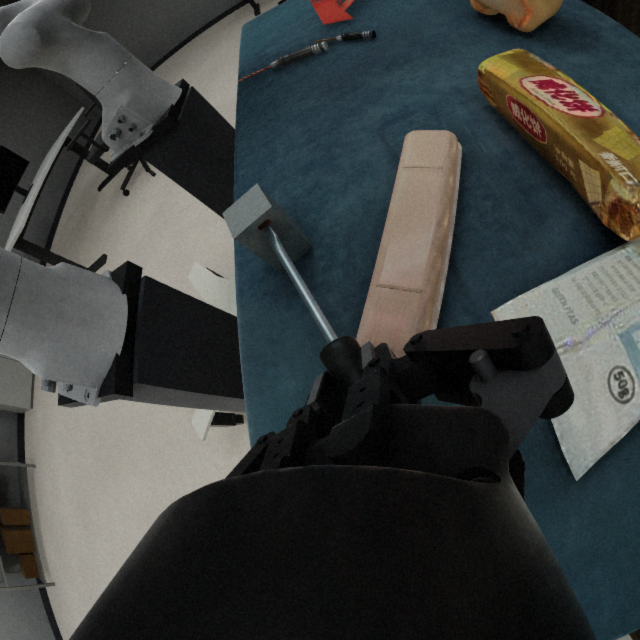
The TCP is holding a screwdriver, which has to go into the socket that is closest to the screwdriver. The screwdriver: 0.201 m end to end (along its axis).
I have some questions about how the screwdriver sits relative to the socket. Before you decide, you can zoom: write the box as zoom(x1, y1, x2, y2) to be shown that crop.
zoom(220, 180, 320, 280)
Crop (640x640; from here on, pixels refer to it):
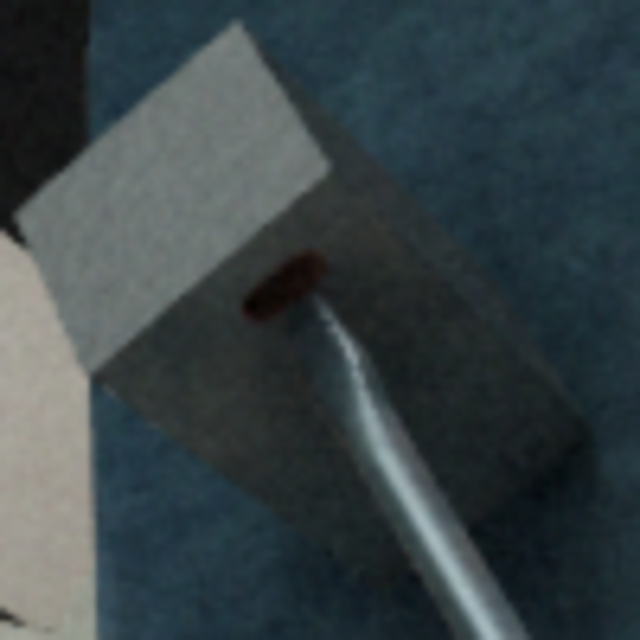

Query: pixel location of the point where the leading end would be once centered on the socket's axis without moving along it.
x=292, y=302

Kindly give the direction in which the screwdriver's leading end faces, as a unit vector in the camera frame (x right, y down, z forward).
[-0.45, -0.76, 0.47]

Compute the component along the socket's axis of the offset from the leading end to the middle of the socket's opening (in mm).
2.8 mm

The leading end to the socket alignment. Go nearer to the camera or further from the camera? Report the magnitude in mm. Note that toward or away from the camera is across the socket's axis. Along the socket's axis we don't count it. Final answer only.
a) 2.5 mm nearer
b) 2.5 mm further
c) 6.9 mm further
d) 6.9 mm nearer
a

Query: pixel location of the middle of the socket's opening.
x=284, y=287

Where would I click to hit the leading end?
x=302, y=315

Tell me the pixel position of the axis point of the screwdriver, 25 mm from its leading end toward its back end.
x=387, y=457

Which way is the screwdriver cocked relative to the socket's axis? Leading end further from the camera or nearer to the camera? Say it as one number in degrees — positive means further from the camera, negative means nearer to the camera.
+1

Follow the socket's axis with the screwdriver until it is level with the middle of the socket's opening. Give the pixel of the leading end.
x=293, y=300

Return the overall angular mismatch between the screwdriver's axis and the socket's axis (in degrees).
1 deg
